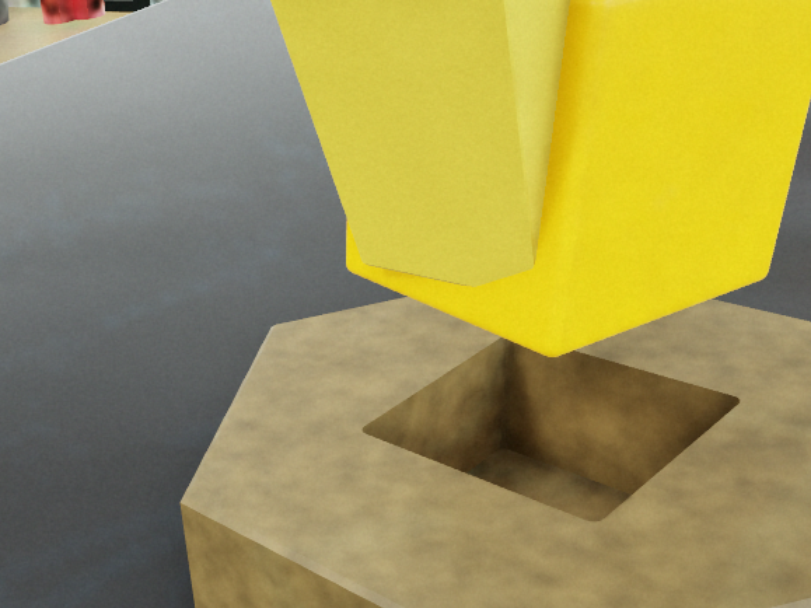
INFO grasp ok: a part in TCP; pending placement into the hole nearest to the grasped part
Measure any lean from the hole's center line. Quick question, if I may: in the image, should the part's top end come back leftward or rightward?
It should come back 2° leftward.
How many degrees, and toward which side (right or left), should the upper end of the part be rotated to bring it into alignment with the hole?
2° to the left
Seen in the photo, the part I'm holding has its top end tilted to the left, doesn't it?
No
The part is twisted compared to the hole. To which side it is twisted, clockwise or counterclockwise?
Clockwise
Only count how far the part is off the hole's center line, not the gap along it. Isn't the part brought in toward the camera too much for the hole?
Yes
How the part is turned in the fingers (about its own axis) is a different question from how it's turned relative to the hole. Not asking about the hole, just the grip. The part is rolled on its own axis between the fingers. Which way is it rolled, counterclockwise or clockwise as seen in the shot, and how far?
Clockwise, 11°
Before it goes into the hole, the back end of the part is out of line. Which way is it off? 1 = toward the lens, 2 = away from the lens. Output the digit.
2
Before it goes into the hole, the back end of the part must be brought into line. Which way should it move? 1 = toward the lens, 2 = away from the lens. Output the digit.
1
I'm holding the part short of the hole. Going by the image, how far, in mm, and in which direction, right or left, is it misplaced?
1 mm, left
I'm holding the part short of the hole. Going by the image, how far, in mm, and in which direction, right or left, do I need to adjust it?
1 mm, right
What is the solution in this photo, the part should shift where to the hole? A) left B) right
B
